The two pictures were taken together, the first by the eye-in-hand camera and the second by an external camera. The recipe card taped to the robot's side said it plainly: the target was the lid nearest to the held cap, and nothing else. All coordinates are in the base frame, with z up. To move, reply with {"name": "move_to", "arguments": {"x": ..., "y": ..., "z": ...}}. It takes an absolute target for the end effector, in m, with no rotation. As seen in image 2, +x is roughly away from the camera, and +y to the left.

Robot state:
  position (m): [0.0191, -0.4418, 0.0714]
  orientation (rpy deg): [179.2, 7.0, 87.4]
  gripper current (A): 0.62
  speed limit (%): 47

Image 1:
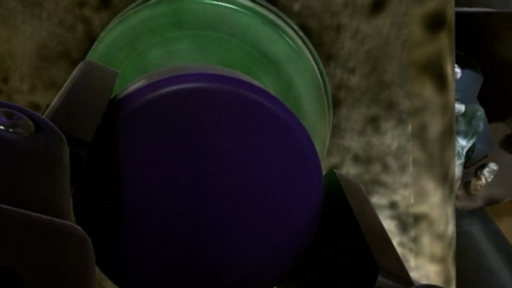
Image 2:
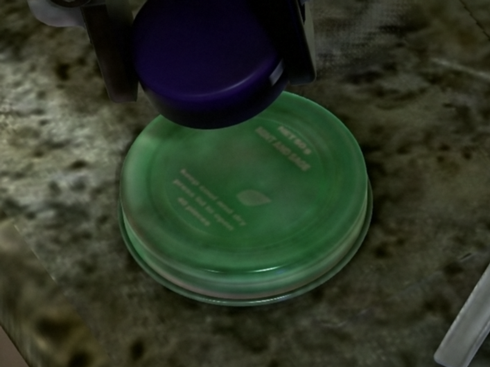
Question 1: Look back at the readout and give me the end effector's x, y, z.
[0.0191, -0.4418, 0.0714]

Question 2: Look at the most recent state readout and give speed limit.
47%
